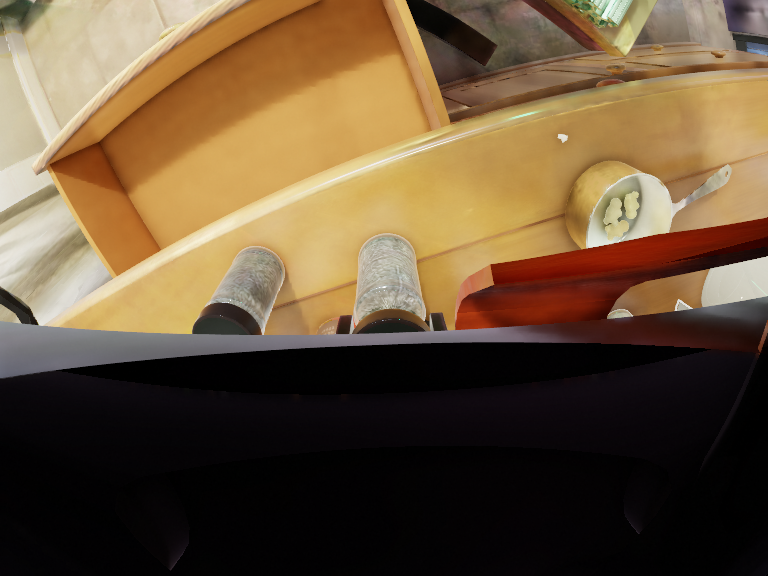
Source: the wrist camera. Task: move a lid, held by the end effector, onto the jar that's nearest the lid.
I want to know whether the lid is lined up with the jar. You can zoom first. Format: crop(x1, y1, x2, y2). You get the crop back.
crop(270, 220, 460, 410)
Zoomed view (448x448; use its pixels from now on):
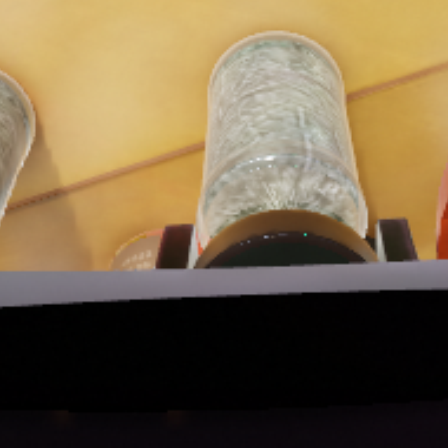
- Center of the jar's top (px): (282, 229)
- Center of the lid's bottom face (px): (287, 299)
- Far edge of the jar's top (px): (285, 292)
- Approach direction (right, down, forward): [-0.02, -0.56, 0.83]
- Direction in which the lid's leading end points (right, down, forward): [0.01, -0.34, 0.94]
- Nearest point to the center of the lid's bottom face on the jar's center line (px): (286, 314)
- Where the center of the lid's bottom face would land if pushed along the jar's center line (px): (283, 214)

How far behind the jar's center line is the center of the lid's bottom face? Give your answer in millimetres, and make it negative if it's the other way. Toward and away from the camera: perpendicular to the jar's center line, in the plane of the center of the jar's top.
-4.7

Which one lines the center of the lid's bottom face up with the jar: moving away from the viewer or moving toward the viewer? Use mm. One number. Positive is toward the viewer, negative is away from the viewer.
-4.7

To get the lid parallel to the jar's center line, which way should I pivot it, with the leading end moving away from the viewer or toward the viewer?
Toward

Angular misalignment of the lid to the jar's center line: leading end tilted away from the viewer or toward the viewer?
Away
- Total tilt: 14°
